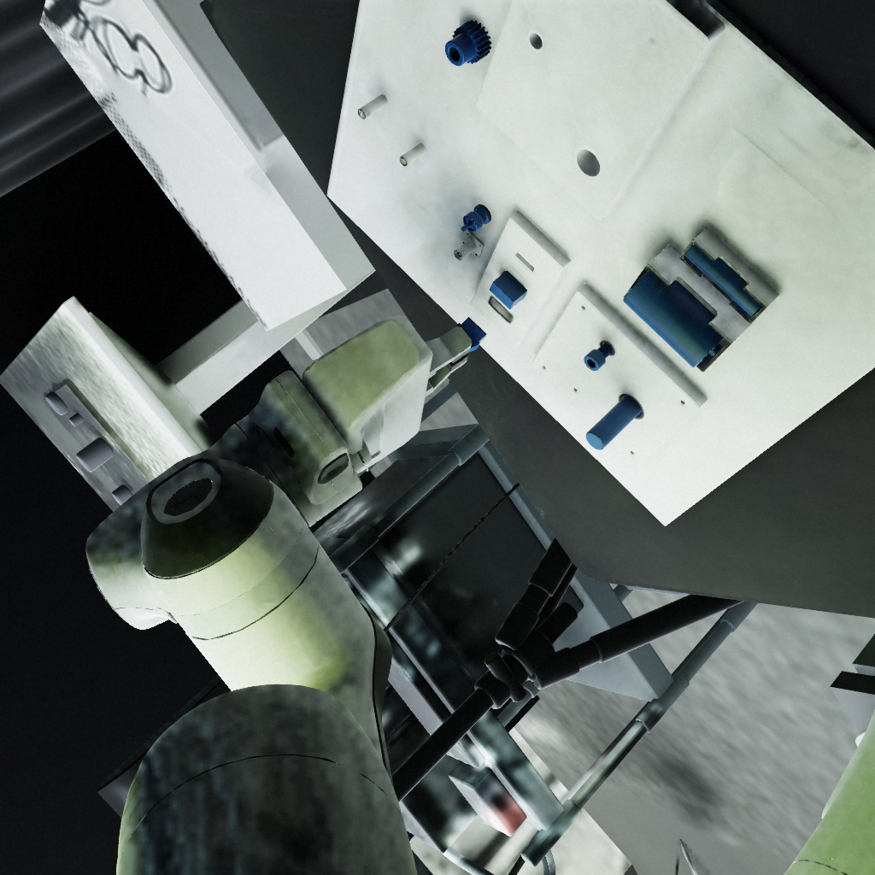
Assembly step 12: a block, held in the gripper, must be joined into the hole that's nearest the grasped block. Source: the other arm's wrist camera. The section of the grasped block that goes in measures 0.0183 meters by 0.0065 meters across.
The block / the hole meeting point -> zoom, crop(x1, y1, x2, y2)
crop(440, 270, 540, 370)
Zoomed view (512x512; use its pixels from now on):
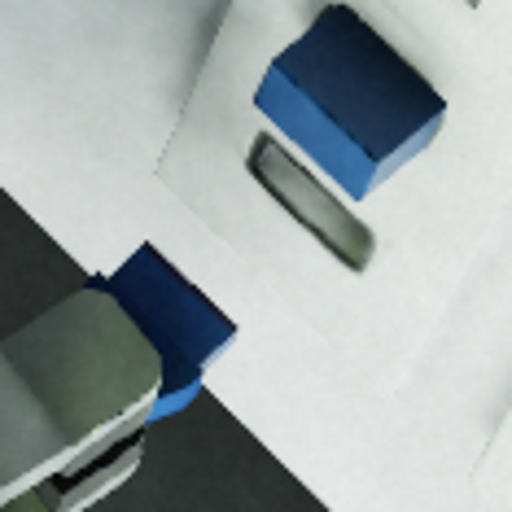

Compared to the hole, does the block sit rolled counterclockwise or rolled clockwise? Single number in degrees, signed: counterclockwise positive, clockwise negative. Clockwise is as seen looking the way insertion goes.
0

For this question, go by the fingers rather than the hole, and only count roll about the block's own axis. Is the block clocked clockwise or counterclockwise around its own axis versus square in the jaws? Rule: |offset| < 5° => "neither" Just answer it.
neither
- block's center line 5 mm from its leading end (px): (166, 314)
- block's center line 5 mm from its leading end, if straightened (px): (167, 311)
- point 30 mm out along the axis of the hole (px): (169, 321)
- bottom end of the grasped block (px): (191, 291)
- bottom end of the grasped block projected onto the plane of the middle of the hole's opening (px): (299, 201)
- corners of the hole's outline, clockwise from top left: (267, 138), (369, 237), (353, 267), (252, 168)
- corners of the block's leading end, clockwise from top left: (147, 239), (240, 327), (235, 342), (143, 255)
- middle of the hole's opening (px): (310, 203)

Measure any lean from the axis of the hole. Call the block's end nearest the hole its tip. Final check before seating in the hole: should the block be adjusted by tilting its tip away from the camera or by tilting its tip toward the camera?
It should be adjusted by tilting its tip 11° away from the camera.
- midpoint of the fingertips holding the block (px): (132, 366)
